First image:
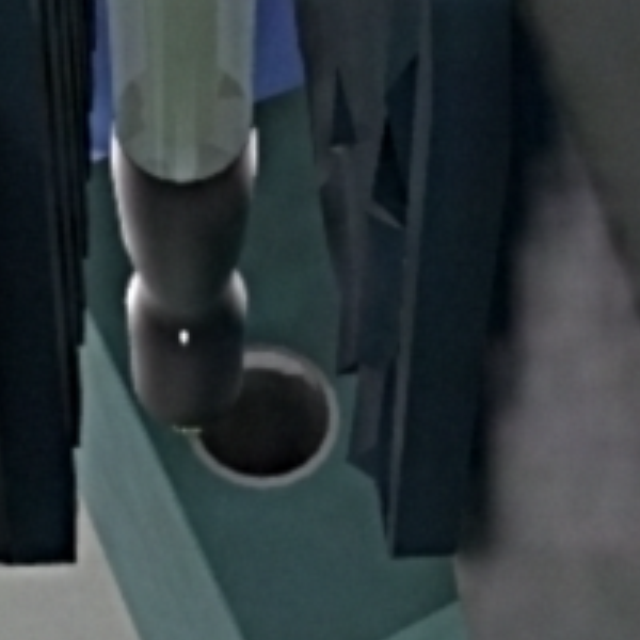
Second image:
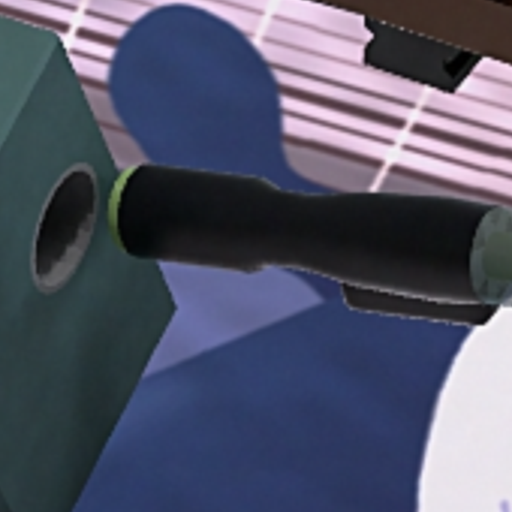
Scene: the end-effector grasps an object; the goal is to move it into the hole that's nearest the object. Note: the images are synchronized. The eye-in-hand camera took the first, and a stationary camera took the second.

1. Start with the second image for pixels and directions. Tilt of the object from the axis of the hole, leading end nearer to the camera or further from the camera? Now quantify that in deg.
Further, 9 deg
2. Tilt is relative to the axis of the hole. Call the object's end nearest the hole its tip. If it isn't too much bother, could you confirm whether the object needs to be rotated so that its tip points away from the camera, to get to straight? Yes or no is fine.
No
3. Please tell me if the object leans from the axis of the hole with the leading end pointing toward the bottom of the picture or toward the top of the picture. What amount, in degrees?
Down, 9 deg
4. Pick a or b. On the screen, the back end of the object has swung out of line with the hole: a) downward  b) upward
b
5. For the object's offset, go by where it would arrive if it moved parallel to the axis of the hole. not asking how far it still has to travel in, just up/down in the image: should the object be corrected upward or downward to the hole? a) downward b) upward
a
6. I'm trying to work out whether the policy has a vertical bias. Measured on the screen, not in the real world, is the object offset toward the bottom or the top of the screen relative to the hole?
Top
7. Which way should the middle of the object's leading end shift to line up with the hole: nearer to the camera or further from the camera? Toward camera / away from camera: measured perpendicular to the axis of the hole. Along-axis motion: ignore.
Nearer
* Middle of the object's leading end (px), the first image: [188, 379]
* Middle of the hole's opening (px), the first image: [261, 412]
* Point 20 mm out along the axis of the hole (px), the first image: [261, 252]
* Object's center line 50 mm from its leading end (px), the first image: [181, 33]
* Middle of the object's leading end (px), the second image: [130, 209]
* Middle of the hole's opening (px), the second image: [65, 228]
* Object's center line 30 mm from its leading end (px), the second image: [397, 243]
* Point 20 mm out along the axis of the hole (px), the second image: [246, 286]
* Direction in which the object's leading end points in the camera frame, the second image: [-0.85, -0.10, 0.51]
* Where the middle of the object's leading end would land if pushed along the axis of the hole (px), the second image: [96, 198]
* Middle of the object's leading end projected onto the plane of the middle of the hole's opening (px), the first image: [189, 408]
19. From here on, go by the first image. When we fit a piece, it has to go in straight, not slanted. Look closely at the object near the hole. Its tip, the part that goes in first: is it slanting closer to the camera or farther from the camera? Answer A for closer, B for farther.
B
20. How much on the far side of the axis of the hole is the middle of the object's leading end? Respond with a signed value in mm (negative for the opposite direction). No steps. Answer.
0.4
